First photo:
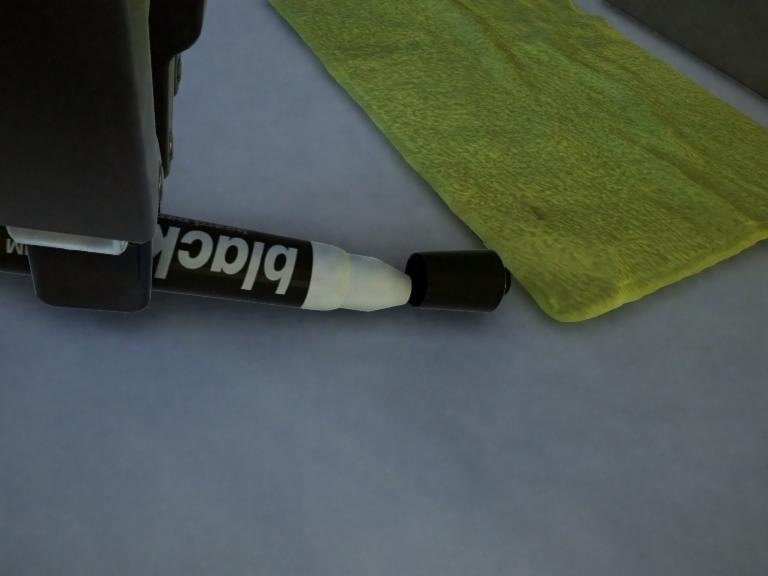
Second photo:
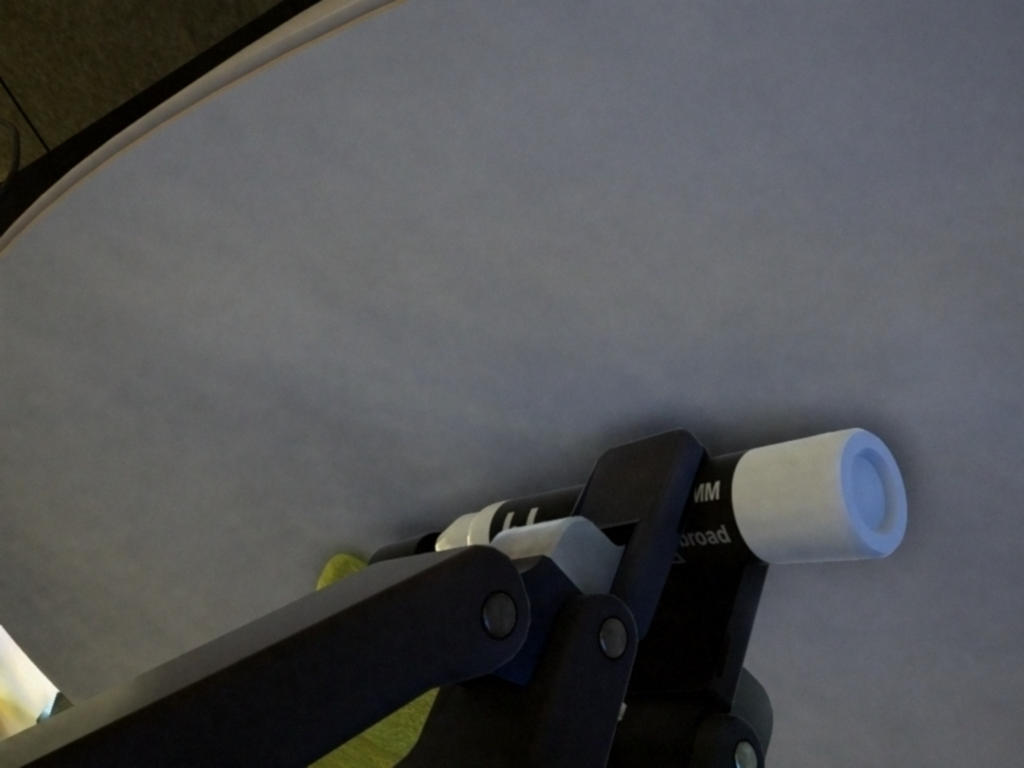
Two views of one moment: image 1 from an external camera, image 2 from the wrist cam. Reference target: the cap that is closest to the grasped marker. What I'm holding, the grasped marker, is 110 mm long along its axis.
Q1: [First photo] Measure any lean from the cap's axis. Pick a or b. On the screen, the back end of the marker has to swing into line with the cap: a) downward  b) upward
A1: a

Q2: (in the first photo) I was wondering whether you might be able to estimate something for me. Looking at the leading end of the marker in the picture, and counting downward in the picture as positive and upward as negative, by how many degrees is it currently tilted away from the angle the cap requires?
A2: +8°

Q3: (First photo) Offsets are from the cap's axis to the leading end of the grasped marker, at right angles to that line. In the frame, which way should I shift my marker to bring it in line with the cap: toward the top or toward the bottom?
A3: top

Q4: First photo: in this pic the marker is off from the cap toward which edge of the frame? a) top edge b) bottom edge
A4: b

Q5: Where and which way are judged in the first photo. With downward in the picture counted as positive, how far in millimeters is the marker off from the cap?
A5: +3 mm

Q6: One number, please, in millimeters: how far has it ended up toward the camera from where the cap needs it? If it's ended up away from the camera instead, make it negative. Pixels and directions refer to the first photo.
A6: -2 mm
